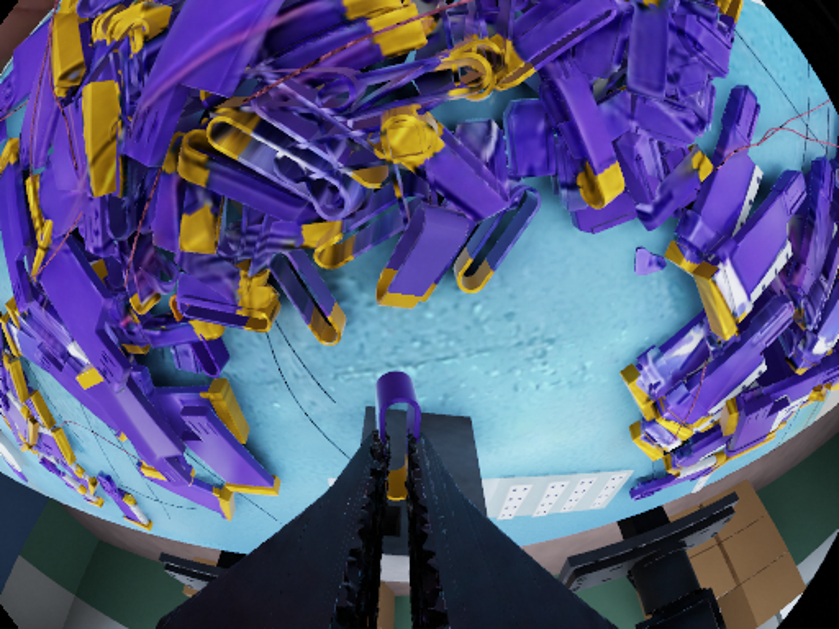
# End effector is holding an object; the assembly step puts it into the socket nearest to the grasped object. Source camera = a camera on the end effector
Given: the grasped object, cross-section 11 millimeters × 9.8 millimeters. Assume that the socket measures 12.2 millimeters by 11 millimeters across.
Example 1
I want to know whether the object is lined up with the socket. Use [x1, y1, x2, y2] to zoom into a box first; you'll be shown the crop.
[320, 390, 500, 570]
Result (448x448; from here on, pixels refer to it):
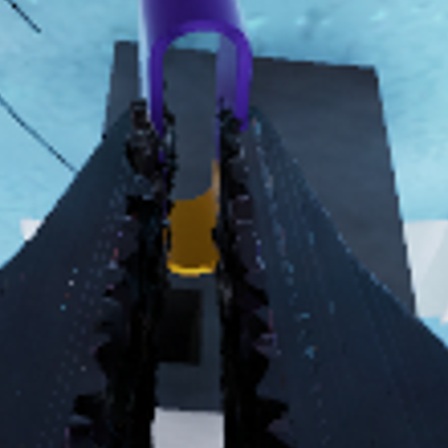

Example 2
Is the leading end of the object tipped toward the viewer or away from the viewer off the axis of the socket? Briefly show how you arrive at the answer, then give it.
If it were straight, the object would be seen about 33° from end-on
It's seen about 37° from end-on
Its back end leans 37 - 33 = 4° away from the viewer, so its leading end points toward the viewer
=> Toward

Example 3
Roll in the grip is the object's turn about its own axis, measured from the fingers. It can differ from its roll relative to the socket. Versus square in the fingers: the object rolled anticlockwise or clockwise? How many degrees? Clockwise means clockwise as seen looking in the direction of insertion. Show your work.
Across its leading end, its midline runs from (162, 242) to (218, 237)
Square in the fingers, that would run from (162, 238) to (218, 240)
So it's rolled about 9° anticlockwise
=> Anticlockwise, 9°

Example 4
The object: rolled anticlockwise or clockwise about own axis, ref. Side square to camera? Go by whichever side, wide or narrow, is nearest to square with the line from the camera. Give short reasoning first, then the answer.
Across its leading end, its midline runs from (162, 242) to (218, 237)
Square to the camera, that would run from (162, 239) to (218, 240)
So it's rolled about 8° anticlockwise
=> Anticlockwise

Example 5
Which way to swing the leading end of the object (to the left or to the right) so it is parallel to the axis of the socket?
Left

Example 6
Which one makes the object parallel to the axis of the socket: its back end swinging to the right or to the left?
Right

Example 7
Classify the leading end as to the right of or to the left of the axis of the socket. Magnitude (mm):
Right, 1.2 mm

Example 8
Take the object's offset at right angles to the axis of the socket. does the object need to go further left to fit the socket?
yes

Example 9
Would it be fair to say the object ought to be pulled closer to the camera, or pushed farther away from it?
pulled

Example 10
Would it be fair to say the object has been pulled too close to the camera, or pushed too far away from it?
pushed
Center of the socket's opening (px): (161, 323)
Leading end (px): (190, 239)
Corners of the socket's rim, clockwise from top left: (124, 282), (202, 290), (201, 365), (118, 358)
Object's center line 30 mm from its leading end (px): (192, 63)
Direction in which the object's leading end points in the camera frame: [-0.05, 0.90, 0.43]
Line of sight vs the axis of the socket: 27°
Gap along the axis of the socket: 18.8 mm
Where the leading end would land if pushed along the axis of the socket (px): (174, 308)
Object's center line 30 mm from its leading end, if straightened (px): (227, 80)
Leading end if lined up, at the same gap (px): (176, 256)
